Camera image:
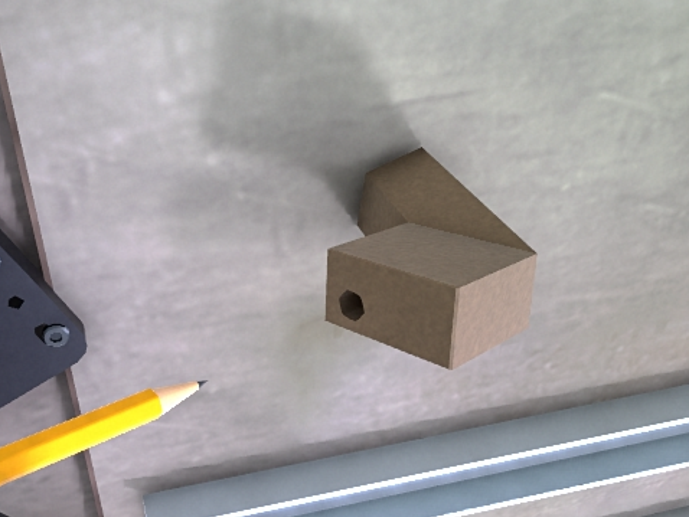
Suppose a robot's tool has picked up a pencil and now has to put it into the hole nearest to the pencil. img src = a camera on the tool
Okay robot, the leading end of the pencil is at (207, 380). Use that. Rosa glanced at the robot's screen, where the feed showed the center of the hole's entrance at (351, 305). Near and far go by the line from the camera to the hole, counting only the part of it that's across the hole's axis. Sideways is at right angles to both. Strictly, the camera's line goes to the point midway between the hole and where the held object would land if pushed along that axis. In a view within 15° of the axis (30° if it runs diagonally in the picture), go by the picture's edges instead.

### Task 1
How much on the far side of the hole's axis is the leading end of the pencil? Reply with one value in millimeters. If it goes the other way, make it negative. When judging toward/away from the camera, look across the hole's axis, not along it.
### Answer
4
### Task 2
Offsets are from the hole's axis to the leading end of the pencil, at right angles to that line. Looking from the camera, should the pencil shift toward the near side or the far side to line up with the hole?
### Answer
Near side
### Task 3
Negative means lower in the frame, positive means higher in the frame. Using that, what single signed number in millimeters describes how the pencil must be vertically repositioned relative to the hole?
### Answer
+4 mm
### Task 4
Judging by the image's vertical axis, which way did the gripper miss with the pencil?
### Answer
Down
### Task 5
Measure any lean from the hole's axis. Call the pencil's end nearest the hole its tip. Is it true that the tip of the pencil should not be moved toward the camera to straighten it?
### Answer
Yes
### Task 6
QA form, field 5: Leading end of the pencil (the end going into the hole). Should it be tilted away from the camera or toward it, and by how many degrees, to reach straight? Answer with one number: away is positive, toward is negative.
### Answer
2°
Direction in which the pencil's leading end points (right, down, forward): [0.80, -0.21, 0.57]
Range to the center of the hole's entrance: 21.5 cm
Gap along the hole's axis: 51 mm
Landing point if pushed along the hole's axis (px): (346, 322)
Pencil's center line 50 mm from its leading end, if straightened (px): (19, 460)
